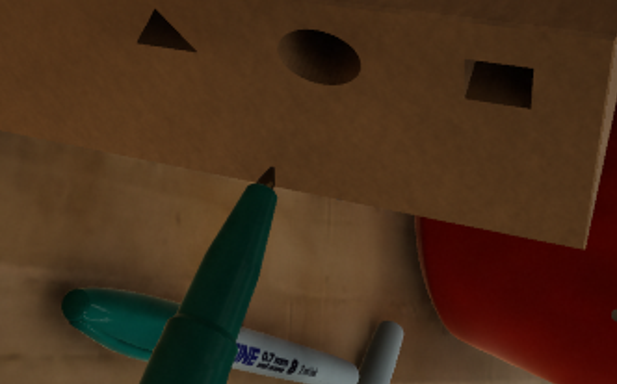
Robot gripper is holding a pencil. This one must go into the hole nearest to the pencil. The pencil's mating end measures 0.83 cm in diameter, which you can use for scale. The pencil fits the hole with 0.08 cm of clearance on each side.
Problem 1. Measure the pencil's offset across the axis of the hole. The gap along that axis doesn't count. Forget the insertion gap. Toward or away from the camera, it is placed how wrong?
Too far away from the camera
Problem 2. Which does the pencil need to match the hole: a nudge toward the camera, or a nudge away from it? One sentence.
It needs a nudge toward the camera.
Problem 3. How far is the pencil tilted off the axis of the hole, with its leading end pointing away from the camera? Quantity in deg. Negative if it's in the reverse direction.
-6
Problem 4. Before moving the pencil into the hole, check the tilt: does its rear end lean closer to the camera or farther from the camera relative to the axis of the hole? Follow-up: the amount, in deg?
Farther, 6°
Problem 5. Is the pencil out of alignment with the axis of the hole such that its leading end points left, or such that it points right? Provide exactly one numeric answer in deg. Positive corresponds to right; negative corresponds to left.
+1
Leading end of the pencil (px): (272, 167)
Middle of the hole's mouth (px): (318, 57)
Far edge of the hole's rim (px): (309, 81)
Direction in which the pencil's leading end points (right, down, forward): [0.43, -0.82, 0.38]
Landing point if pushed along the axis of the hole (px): (311, 66)
